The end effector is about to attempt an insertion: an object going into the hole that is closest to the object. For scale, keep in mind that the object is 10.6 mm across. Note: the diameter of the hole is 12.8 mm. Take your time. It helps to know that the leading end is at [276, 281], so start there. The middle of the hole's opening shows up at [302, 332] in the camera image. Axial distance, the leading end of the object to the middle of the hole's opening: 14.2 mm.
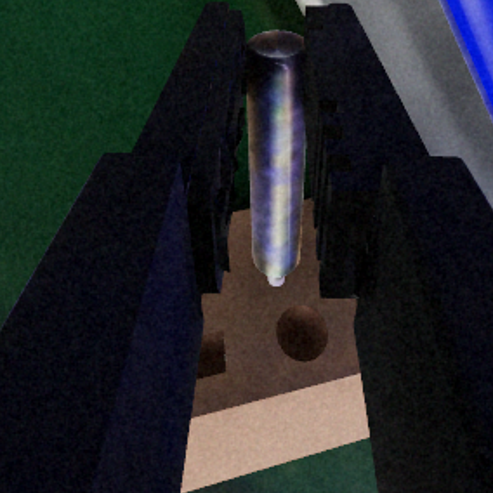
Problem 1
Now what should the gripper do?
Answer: Move the object 7.0 mm right and 3.3 mm closer to the camera. Then slide it straight in.
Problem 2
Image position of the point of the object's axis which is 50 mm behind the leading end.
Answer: [277, 117]
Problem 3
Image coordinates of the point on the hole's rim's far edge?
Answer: [303, 305]
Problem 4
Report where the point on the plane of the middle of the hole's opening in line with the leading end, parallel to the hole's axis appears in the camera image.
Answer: [275, 314]
